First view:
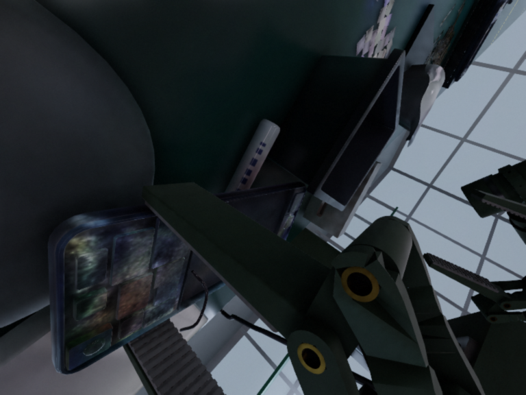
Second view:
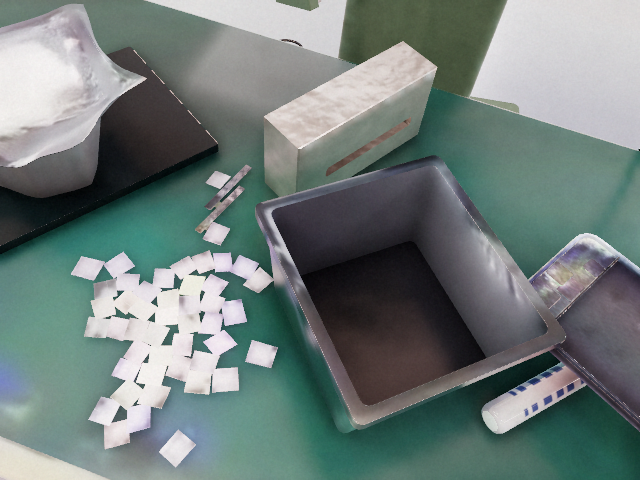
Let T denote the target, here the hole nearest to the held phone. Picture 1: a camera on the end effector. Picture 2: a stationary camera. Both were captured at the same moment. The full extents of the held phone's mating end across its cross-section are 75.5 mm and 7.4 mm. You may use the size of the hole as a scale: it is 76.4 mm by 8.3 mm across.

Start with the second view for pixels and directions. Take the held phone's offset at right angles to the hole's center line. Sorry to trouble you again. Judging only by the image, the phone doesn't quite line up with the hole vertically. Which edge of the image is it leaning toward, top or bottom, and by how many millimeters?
Top, 13 mm

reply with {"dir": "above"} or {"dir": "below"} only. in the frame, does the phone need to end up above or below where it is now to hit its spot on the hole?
{"dir": "below"}

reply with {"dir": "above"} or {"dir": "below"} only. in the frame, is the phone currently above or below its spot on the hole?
{"dir": "above"}

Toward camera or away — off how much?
12 mm toward the camera.

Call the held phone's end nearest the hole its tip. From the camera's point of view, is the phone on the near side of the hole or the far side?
The near side.
